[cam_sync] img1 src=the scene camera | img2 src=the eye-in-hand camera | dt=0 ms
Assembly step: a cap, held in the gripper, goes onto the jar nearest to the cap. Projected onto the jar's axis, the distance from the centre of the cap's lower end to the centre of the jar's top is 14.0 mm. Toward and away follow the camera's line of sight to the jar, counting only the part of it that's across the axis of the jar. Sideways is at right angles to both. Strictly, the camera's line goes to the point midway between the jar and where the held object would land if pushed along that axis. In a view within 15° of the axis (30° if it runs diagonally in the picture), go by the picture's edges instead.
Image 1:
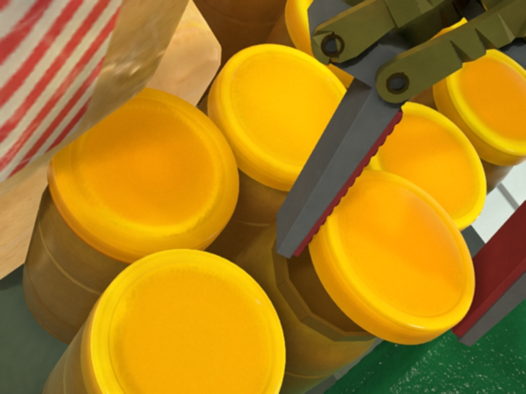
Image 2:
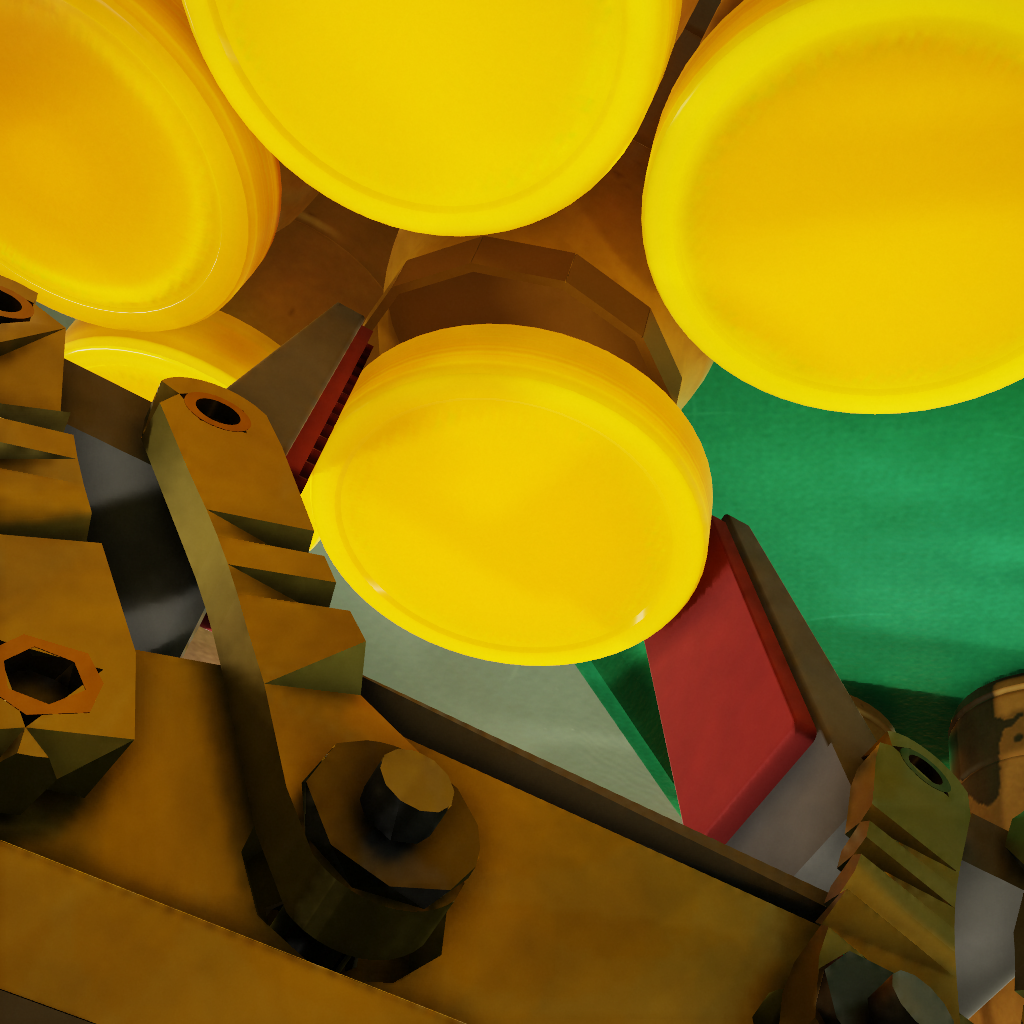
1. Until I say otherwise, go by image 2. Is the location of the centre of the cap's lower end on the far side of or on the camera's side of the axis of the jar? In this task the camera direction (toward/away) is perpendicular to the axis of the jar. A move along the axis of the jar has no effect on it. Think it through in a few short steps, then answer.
Image 2: leading end at (514, 492), jar at (508, 406)
Image 1: leading end at (385, 259), jar at (348, 262)
Let g be the gap along the axis, d the offset away from image 2's camera, and s the offset to the right in image 2
s ≈ 5.5 mm
In image 2 it looks 11.7 mm out along the axis: 0.7 g + 0.71 d - 0.02 s = 11.7
In image 1 it looks 10.4 mm out along the axis: 0.62 g - 0.52 d + 0.59 s = 10.4
Solving: g = 14.0 mm, d = 2.9 mm
Answer: far side
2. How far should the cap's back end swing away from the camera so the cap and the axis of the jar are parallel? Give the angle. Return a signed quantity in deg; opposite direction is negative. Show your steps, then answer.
If it were straight, the cap would be seen about 49° from end-on
It's seen about 42° from end-on
Its back end leans 49 - 42 = 7° towards the camera, so its leading end points away from the camera
Answer: 7
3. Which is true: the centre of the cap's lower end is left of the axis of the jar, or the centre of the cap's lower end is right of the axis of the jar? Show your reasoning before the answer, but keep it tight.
Leading end at (514, 492), jar at (508, 406)
Gap along the axis ≈ 14.0 mm
Pushed straight on, it lands at (536, 430)
Its miss has a component of 34.4 px right
Scale that way ≈ 6.28 px/mm
Offset = 34.4 / 6.28 = 5.5 mm
Answer: right
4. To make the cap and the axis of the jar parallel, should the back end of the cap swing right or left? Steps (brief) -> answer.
Leading end at (514, 492)
10 mm back along its center line: (502, 537)
If it were straight, that would be at (497, 541)
The difference has a component of 3.5 px right
At about 6.92 px/mm, that's 3.5 / 6.92 = 0.5 mm
Its back end leans asin(0.5 / 10) = 3° that way, so its leading end points left
Answer: left
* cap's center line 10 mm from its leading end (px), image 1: (403, 244)
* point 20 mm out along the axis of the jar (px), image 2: (473, 497)
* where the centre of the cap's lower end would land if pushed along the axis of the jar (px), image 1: (362, 273)
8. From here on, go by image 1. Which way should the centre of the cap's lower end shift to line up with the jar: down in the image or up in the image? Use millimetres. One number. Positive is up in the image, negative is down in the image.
5.7
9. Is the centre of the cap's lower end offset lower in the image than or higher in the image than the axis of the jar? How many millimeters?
5.7 mm lower
